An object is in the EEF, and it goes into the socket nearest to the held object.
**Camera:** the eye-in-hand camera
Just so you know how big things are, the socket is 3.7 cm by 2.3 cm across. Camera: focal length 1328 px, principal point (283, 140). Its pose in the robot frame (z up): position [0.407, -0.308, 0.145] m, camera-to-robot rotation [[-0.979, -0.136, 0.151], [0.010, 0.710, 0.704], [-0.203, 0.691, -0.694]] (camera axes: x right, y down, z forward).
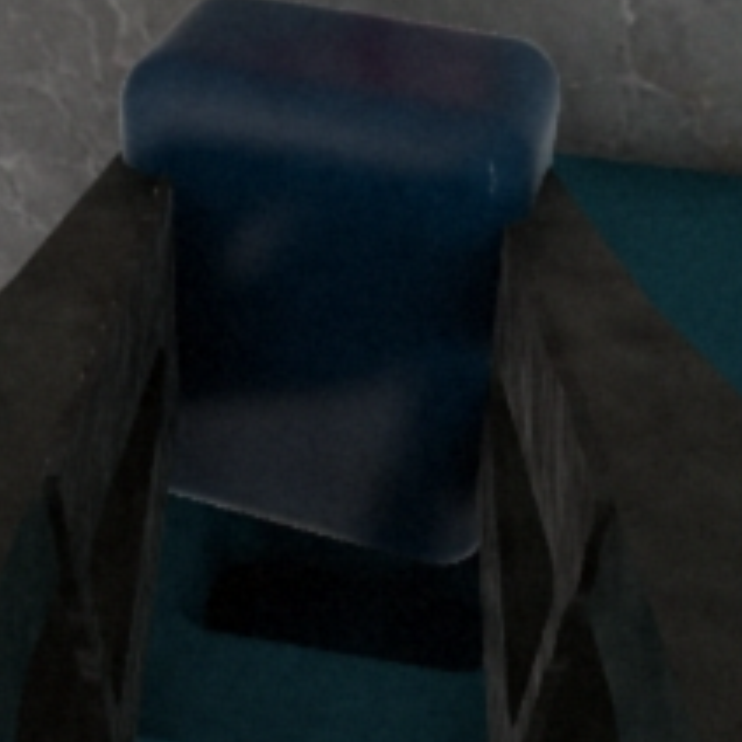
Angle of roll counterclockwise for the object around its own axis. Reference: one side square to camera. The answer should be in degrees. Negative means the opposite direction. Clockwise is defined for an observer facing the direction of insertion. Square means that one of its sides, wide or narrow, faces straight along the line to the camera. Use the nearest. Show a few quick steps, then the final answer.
Across its leading end, its midline runs from (180, 433) to (482, 512)
Square to the camera, that would run from (168, 463) to (485, 480)
So it's rolled about 16° clockwise
=> -16
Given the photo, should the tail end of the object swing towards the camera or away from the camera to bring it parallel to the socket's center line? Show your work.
Leading end at (326, 471)
30 mm back along its center line: (336, 236)
If it were straight, that would be at (334, 291)
The difference has a component of 61.8 px away from the camera
At about 8.5 px/mm, that's 61.8 / 8.5 = 7.3 mm
Its tail end leans asin(7.3 / 30) = 14° that way, so its leading end points towards the camera
=> towards
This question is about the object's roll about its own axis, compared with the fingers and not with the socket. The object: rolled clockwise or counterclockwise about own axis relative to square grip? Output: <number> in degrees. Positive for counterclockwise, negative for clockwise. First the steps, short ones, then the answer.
Across its leading end, its midline runs from (180, 433) to (482, 512)
Square in the fingers, that would run from (168, 464) to (485, 479)
So it's rolled about 16° clockwise
=> -16
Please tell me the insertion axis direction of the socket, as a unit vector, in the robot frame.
[0.01, 1.00, 0.00]
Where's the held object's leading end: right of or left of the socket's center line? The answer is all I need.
left
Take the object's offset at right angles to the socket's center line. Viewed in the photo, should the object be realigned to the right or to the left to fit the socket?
Right
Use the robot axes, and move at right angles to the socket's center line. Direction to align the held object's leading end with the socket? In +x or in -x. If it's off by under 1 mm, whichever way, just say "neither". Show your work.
Move right ≈ 2.6 mm, along [-0.99, 0.01, -0.12]
Move away from the camera ≈ 0.1 mm, along [0.12, 0.00, -0.99]
x: 2.6 × -0.99 + 0.1 × 0.12 = -2.6 mm
=> -x
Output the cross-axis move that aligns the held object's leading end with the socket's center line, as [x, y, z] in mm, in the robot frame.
[-2.6, 0.0, -0.4]
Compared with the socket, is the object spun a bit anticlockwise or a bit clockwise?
clockwise
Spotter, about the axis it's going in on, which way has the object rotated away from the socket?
Clockwise
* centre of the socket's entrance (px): (345, 553)
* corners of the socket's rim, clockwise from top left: (207, 442), (514, 490), (503, 681), (163, 622)
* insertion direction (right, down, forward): [0.00, 0.71, 0.71]
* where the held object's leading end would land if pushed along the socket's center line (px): (322, 553)
